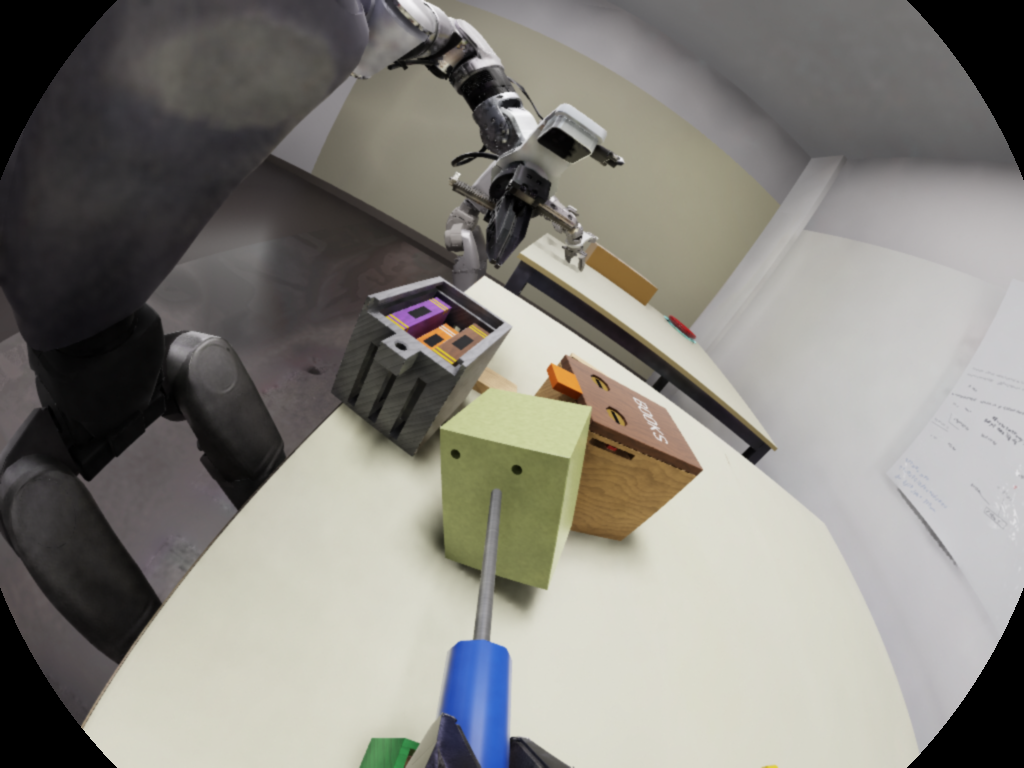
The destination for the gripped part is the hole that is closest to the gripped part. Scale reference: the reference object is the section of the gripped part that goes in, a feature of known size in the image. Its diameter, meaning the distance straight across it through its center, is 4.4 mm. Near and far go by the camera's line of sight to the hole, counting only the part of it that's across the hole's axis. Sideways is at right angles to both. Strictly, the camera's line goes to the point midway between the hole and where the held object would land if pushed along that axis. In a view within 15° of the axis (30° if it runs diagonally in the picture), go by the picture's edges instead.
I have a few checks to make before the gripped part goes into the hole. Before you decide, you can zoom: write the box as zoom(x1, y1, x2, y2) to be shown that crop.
zoom(440, 460, 540, 560)
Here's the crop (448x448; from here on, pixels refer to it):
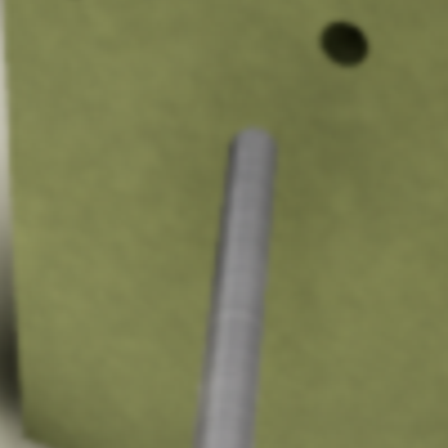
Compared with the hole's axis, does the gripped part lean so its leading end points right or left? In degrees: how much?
Left, 15.7 deg
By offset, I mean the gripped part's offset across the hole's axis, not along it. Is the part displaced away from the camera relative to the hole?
Yes
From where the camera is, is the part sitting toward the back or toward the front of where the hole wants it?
back
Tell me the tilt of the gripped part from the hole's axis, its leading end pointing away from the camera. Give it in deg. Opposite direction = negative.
10.2
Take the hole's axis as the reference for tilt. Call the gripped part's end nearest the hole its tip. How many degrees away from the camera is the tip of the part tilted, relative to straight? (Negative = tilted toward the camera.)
10.2°
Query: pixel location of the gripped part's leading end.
(254, 138)
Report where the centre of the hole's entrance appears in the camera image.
(344, 43)
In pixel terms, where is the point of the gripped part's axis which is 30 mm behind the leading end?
(232, 349)
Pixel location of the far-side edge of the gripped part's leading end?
(244, 154)
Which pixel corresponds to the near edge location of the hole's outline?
(356, 26)
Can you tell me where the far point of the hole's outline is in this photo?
(332, 60)
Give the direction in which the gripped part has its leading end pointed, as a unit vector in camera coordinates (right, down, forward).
[0.02, -0.30, 0.95]
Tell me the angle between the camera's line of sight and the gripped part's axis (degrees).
33.8 deg
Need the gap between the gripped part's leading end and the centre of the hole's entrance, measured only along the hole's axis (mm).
16 mm
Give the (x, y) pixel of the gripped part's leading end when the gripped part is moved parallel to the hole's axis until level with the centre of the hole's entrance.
(314, 53)
